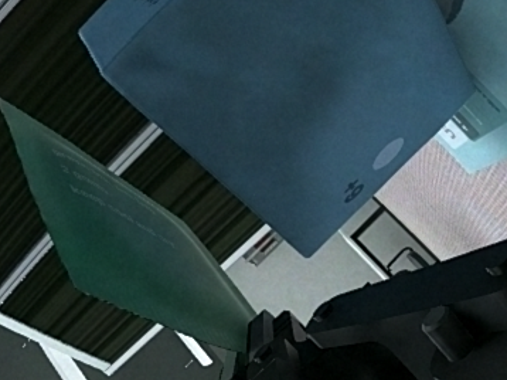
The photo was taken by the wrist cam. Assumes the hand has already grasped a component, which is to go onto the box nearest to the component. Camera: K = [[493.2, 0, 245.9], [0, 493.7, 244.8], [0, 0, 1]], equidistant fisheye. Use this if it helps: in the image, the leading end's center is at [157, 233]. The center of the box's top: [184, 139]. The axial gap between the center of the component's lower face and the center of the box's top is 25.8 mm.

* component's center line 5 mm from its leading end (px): [146, 245]
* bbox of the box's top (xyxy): [74, 32, 309, 263]
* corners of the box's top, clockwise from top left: [74, 32], [228, 172], [309, 263], [99, 76]
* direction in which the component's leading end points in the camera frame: [0.70, -0.70, -0.12]
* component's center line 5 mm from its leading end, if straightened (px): [146, 245]
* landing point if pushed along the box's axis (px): [216, 172]
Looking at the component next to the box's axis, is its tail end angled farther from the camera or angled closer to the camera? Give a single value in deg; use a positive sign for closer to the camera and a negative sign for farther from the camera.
0
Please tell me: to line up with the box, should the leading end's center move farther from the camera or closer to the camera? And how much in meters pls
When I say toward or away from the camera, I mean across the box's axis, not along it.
Can't tell exactly from this view: somewhere between 0.010 m closer and 0.015 m farther. A closer look or another angle would help.
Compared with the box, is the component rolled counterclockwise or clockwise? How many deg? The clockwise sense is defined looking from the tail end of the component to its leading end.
clockwise, 12°
